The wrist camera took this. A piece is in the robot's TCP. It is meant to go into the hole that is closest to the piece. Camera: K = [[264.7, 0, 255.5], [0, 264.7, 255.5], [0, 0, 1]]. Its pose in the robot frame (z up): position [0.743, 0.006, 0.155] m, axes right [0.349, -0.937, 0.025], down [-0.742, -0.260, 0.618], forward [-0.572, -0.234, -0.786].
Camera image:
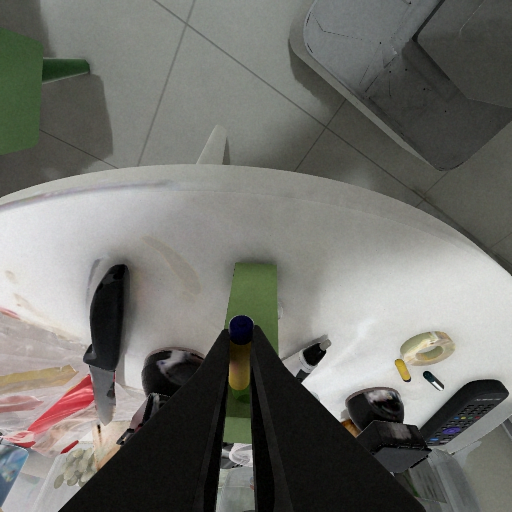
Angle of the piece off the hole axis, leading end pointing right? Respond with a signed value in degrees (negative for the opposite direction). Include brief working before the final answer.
Leading end at (239, 380)
30 mm back along its center line: (240, 341)
If it were straight, that would be at (239, 343)
The difference has a component of 1.6 px right
At about 2.47 px/mm, that's 1.6 / 2.47 = 0.6 mm
Its tail end leans asin(0.6 / 30) = 1° that way, so its leading end points left
Answer: -1
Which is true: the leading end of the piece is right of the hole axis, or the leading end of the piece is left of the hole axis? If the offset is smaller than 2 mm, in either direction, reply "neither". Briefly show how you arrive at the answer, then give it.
Leading end at (239, 380), hole at (247, 386)
Gap along the axis ≈ 4.1 mm
Pushed straight in, it lands at (239, 385)
Its miss has a component of 8.6 px left
Scale that way ≈ 2.08 px/mm
Offset = 8.6 / 2.08 = 4.1 mm
Answer: left
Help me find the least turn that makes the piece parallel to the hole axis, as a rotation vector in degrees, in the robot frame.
[1, -3, 1]
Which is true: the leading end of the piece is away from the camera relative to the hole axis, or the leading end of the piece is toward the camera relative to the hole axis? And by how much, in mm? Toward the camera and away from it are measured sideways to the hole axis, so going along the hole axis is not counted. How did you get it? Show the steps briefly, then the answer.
Leading end at (239, 380), hole at (247, 386)
Gap along the axis ≈ 4.1 mm
Pushed straight in, it lands at (239, 385)
Its miss has a component of 1.7 px away from the camera
Scale that way ≈ 2.08 px/mm
Offset = 1.7 / 2.08 = 0.8 mm
Answer: away, 0.8 mm
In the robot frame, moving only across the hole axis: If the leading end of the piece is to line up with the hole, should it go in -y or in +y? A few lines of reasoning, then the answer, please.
Move right ≈ 4.1 mm, along [0.31, -0.95, 0.01]
Move away from the camera ≈ -0.8 mm, along [0.00, -0.01, -1.00]
y: 4.1 × -0.95 + -0.8 × -0.01 = -3.9 mm
Answer: -y
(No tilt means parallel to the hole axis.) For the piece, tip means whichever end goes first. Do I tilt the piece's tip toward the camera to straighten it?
No.
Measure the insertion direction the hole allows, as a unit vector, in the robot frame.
[-0.95, -0.31, 0.00]
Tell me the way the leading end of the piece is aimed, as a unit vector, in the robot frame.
[-0.96, -0.29, 0.05]
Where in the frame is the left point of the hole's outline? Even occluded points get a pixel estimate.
(231, 386)
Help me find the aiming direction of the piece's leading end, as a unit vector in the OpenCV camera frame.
[-0.06, 0.81, 0.58]
